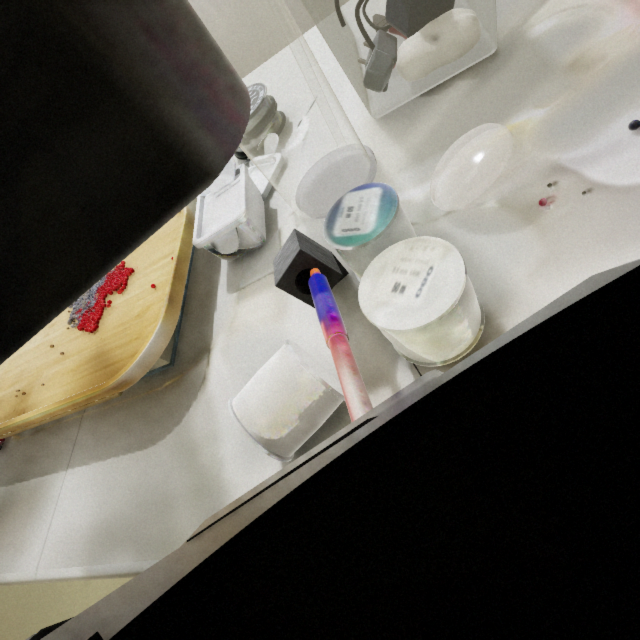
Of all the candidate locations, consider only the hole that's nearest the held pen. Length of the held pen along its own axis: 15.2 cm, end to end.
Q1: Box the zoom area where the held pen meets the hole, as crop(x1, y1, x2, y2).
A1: crop(270, 220, 370, 320)
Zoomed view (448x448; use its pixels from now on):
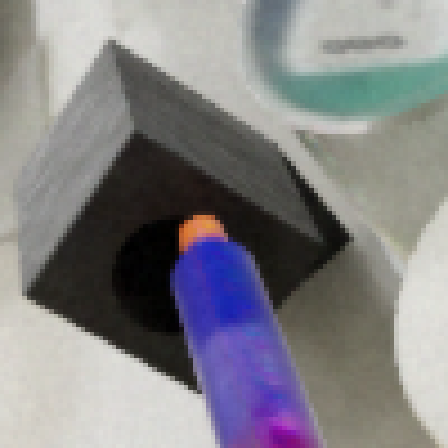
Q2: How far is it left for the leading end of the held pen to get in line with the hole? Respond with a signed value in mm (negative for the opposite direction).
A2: +4.5
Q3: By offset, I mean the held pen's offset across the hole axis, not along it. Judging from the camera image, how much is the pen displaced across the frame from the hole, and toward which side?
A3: 4.5 mm toward the right
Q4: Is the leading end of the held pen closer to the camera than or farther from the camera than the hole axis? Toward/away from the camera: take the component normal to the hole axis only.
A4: closer
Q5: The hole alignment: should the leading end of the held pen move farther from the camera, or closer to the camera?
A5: farther
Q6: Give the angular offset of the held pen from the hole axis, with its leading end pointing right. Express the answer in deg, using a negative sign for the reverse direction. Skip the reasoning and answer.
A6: -1
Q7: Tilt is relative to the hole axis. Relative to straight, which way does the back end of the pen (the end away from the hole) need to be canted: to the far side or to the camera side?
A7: Camera side
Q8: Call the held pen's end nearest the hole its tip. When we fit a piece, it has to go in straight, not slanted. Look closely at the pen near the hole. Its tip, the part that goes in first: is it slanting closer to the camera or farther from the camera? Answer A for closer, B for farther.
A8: A
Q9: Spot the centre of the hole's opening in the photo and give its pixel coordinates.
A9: [175, 276]
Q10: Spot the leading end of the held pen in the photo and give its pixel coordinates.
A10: [200, 230]
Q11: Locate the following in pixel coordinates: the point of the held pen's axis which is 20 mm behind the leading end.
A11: [227, 310]
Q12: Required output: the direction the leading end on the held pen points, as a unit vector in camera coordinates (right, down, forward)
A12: [-0.16, -0.55, 0.82]
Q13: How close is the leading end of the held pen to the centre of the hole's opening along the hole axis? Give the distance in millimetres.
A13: 3.0 mm
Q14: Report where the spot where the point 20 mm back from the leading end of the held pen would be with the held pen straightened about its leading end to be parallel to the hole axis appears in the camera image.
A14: [221, 296]
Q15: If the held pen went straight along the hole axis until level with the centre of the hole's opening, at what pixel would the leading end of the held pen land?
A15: [197, 221]
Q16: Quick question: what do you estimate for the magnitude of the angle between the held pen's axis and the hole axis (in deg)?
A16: 6
